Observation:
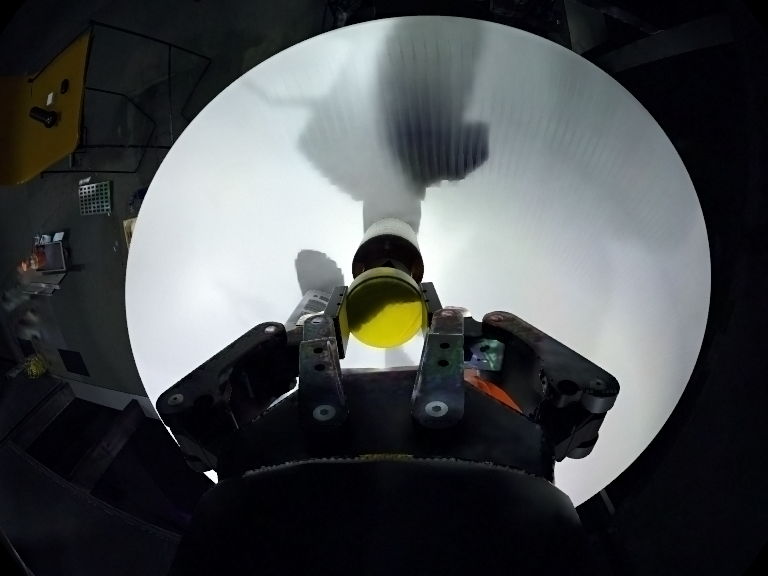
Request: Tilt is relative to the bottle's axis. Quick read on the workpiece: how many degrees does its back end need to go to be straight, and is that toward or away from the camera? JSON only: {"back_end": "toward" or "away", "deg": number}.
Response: {"back_end": "toward", "deg": 6}
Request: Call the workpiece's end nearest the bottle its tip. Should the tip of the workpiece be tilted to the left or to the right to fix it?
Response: The tip should be tilted to the right.
